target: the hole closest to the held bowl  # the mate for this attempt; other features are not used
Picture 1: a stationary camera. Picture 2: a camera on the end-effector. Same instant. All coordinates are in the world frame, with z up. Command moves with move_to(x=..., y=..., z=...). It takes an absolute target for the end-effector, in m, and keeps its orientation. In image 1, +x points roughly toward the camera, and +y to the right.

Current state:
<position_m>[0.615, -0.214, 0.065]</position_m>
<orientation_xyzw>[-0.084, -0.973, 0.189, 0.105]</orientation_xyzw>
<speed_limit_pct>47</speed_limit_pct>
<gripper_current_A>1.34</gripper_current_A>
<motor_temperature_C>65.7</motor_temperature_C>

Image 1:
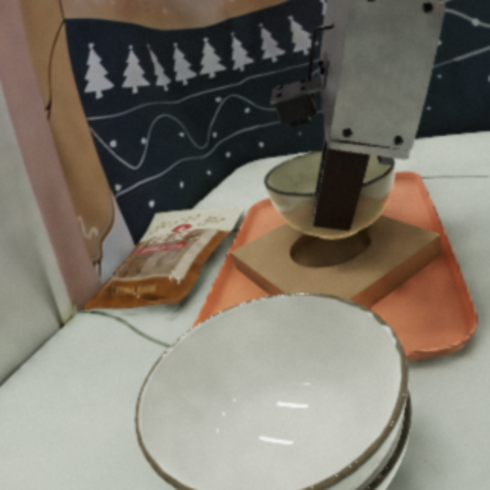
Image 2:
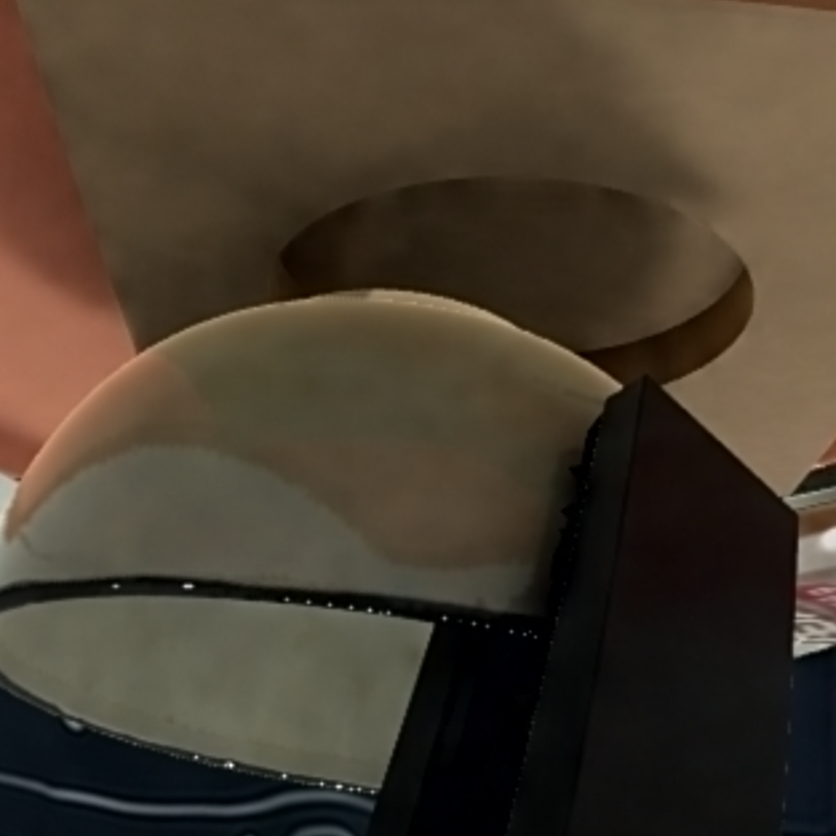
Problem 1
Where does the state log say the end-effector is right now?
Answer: [0.615, -0.214, 0.065]
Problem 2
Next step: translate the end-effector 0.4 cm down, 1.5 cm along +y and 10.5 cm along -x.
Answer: move_to(x=0.510, y=-0.199, z=0.061)
